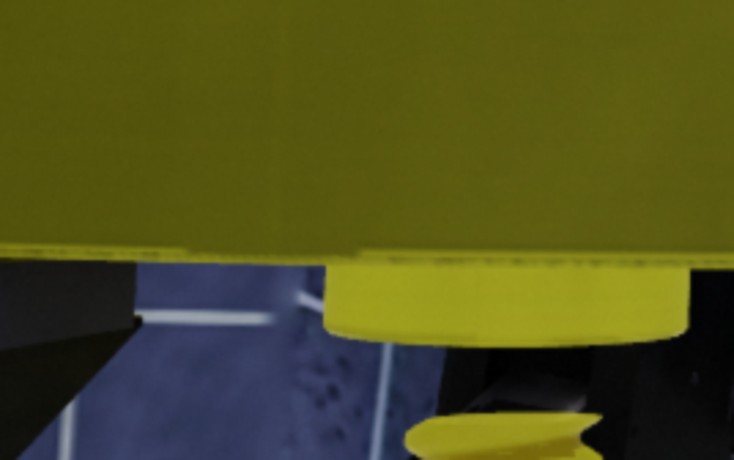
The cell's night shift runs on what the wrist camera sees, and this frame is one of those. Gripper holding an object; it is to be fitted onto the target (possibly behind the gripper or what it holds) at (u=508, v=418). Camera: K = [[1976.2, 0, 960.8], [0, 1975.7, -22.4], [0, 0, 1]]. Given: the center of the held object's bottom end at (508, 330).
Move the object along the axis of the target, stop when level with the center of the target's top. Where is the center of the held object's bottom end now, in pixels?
(506, 414)

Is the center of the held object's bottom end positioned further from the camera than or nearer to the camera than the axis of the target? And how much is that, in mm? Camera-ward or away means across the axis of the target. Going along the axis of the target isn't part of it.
Can't tell exactly from this view: somewhere between 3.0 mm nearer and 16.0 mm further. I'd look again from closer, or from another side.

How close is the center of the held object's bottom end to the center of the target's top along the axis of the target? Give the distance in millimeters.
9.6 mm

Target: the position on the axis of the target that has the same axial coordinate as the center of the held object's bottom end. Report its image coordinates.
(510, 331)

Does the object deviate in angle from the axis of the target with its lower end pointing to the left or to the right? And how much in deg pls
left, 1°

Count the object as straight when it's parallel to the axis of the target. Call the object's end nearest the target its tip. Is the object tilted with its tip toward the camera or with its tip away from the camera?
It's tilted 4° with its tip away from the camera.

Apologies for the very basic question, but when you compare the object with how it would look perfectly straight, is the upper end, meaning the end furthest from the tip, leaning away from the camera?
No

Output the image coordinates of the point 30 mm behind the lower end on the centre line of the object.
(519, 72)

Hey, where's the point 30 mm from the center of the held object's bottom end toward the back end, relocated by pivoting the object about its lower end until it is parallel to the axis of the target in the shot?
(515, 73)
